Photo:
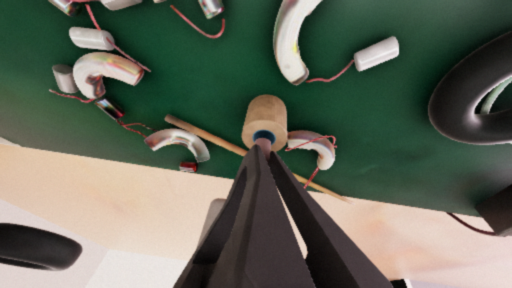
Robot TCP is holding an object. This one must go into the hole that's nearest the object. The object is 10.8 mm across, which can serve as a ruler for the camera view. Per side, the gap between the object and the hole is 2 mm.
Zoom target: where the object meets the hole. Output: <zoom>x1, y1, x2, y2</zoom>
<zoom>210, 80, 310, 180</zoom>
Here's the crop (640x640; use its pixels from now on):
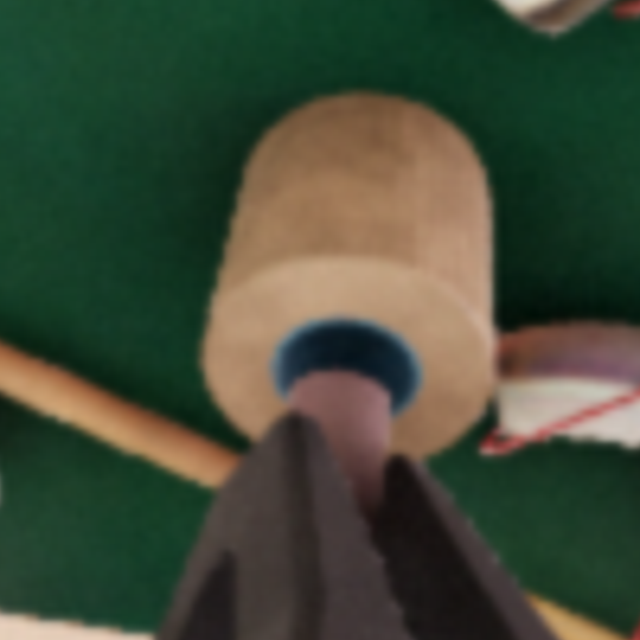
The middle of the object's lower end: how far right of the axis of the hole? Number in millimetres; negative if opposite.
-0.2
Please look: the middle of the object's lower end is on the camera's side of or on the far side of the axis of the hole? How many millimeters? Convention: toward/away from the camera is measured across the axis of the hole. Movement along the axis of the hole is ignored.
Far side, 0.5 mm
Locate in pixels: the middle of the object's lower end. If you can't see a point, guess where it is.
(341, 395)
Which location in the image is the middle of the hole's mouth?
(346, 374)
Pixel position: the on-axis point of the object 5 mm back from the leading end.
(335, 434)
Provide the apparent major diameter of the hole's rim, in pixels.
138 px
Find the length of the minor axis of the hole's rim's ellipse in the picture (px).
100 px
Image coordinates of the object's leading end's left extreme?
(291, 388)
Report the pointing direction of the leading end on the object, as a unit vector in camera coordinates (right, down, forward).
[0.15, -0.82, 0.55]
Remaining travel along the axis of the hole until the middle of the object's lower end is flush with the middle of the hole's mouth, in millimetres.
2.7 mm
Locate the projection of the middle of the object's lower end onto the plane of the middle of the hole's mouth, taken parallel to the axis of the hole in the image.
(343, 378)
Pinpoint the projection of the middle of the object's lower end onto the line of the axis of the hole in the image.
(344, 392)
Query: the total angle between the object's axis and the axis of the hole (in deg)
11°
